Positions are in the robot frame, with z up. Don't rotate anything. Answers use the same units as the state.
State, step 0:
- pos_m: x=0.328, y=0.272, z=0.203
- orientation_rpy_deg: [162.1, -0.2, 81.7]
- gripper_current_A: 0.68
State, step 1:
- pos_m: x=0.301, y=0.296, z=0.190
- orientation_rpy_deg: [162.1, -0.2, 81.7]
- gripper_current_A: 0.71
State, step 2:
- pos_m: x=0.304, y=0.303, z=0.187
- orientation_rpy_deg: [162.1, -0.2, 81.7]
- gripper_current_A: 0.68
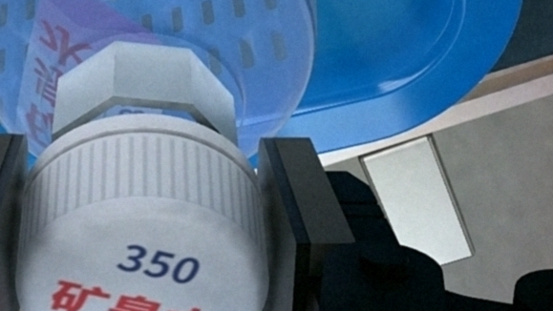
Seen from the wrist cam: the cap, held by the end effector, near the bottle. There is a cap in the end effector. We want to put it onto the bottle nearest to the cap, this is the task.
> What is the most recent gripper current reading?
0.68 A

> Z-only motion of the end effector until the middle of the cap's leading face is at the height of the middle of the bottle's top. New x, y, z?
x=0.304, y=0.303, z=0.185

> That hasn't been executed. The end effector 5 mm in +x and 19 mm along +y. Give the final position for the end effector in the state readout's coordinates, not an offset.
x=0.309, y=0.322, z=0.187
